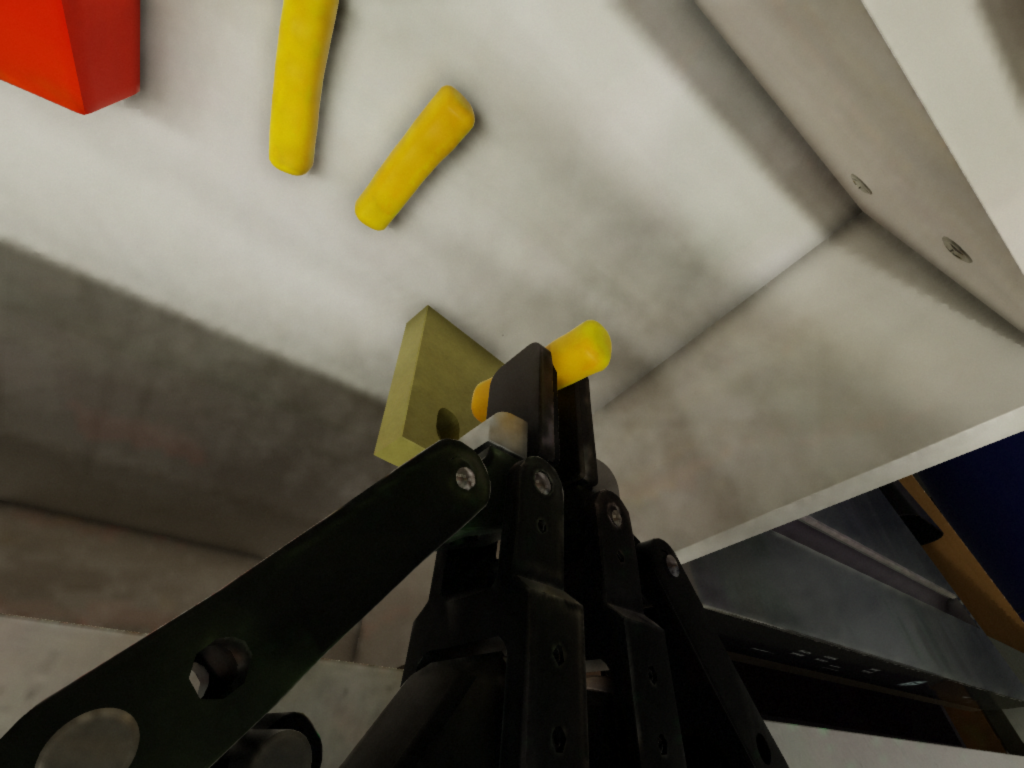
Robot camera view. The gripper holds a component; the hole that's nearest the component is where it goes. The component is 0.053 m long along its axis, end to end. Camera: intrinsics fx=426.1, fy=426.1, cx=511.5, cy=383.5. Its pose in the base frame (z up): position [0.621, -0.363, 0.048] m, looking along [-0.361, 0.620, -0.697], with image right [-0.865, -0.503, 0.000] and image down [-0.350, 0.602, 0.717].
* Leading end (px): (479, 406)
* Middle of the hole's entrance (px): (448, 427)
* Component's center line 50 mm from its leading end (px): (594, 345)
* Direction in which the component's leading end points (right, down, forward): [-0.65, 0.35, 0.67]
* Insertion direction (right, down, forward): [-0.74, 0.47, 0.48]
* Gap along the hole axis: 23.9 mm
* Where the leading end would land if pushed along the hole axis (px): (433, 435)
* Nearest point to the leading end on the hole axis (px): (492, 399)

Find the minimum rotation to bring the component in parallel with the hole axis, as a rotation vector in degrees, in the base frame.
[12, -4, -6]

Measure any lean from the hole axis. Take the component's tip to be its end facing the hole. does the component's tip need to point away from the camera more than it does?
no

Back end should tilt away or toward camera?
away

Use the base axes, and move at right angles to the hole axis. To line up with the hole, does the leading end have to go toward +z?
No

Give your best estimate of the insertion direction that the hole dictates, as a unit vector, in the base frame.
[0.30, 0.95, 0.00]

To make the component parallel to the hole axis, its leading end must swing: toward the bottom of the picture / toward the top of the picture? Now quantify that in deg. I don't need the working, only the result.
Down, 3 degrees

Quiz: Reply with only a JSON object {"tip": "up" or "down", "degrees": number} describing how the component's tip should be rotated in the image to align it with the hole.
{"tip": "down", "degrees": 3}

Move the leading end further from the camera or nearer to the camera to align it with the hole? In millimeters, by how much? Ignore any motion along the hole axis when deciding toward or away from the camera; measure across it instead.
Further, 9.5 mm

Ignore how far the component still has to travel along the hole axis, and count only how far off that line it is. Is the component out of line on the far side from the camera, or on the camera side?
On the camera side, 9.5 mm.

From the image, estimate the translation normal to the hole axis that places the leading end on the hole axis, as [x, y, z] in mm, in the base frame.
[-6.0, 1.9, -7.1]
